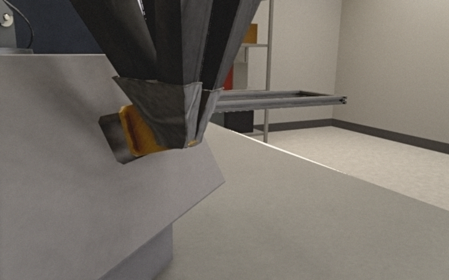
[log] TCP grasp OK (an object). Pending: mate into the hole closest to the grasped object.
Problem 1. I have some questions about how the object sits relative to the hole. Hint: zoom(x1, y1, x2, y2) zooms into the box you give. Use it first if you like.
zoom(50, 70, 200, 220)
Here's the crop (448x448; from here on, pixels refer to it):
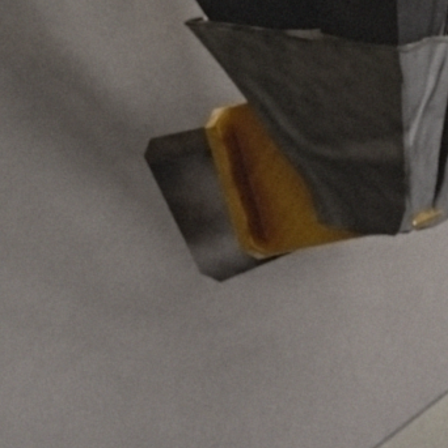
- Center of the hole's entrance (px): [260, 187]
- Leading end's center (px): [307, 163]
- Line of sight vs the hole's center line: 52 degrees
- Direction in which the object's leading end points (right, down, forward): [-0.87, 0.17, 0.47]
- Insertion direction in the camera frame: [-0.81, 0.38, 0.44]
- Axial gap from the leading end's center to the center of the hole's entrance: 8.1 mm
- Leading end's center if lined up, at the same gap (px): [306, 162]
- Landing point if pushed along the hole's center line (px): [261, 187]
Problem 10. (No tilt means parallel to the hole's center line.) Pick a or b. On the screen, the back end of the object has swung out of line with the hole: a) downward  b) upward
a
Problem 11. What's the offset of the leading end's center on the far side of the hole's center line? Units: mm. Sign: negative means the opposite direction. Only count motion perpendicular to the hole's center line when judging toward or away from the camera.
0.1
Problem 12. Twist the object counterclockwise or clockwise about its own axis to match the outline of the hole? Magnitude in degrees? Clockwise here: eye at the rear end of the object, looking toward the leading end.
0 degrees
